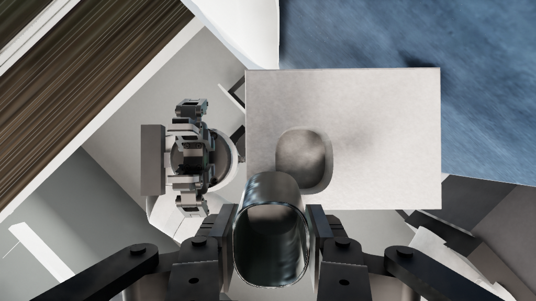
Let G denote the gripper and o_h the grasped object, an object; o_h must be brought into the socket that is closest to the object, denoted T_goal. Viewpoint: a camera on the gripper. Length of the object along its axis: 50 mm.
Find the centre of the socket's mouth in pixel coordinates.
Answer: [304, 160]
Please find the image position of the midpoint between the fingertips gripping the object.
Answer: [272, 229]
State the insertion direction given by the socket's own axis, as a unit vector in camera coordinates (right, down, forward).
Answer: [0.02, 0.00, 1.00]
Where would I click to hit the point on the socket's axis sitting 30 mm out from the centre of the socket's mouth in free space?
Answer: [310, 162]
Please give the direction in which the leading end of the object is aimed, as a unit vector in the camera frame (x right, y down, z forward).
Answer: [0.02, -0.19, 0.98]
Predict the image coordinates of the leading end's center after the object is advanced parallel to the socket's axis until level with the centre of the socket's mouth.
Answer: [271, 202]
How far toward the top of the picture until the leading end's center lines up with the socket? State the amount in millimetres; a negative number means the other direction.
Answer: +23.5
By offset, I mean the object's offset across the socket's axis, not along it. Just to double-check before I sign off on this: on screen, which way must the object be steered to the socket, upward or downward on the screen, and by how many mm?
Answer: Upward, 23.5 mm
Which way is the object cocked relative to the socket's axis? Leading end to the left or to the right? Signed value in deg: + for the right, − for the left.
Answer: +0.4
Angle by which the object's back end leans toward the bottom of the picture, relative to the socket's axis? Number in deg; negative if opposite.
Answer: +11.2
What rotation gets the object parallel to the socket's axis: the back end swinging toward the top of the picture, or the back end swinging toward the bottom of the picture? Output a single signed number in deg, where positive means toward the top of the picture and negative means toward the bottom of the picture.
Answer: +11.2
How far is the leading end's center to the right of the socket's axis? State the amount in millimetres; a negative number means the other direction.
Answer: -18.3
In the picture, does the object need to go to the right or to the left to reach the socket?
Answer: It needs to go to the right.
